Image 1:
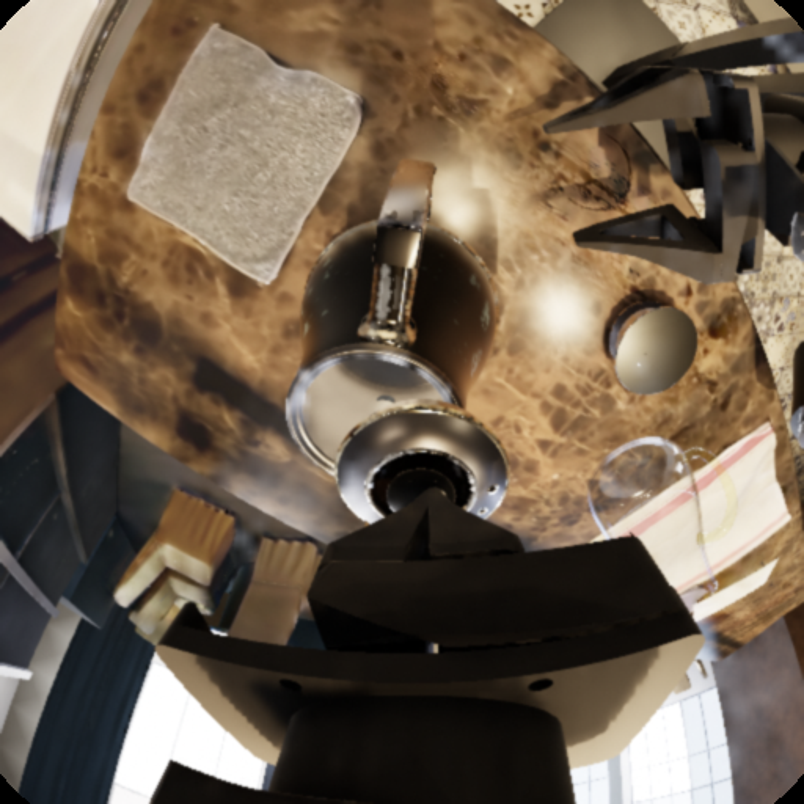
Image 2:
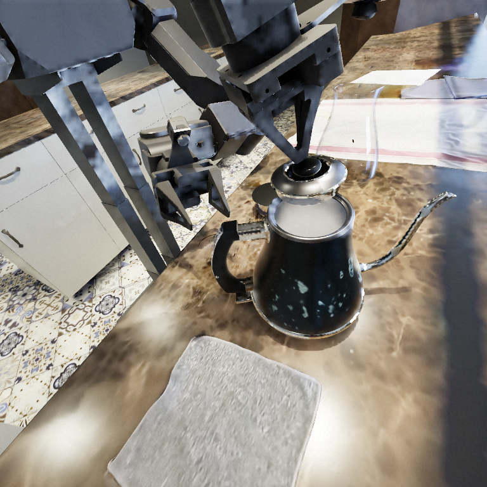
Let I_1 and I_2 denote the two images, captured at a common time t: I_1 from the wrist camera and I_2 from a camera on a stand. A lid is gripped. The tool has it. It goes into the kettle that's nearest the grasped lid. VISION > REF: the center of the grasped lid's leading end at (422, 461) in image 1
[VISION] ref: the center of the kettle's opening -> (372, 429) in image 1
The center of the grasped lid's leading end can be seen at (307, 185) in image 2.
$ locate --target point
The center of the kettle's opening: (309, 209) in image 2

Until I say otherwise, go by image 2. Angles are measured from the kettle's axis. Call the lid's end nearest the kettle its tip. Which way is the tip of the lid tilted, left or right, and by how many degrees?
Right, 6 degrees
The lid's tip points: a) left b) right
b
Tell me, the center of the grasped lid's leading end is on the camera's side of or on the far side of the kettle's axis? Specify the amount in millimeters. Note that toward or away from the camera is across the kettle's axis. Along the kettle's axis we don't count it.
far side, 26 mm
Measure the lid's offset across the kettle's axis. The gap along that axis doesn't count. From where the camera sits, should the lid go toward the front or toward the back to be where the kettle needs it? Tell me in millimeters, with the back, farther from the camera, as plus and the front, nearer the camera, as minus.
-26 mm
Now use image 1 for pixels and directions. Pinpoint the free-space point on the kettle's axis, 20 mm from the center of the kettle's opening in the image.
(366, 458)
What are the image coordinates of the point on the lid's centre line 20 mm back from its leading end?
(421, 490)
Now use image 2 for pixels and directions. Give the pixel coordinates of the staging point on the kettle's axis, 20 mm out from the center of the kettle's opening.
(310, 194)
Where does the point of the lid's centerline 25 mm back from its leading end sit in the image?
(306, 165)
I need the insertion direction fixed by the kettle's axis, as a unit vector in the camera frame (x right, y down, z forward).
[0.14, 0.70, 0.70]
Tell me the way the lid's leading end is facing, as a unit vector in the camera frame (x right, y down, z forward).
[0.24, 0.68, 0.69]
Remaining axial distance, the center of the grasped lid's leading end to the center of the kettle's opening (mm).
13 mm
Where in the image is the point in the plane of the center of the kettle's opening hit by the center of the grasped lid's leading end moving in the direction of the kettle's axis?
(307, 195)
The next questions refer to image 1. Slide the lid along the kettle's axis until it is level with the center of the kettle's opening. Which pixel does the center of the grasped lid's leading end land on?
(423, 443)
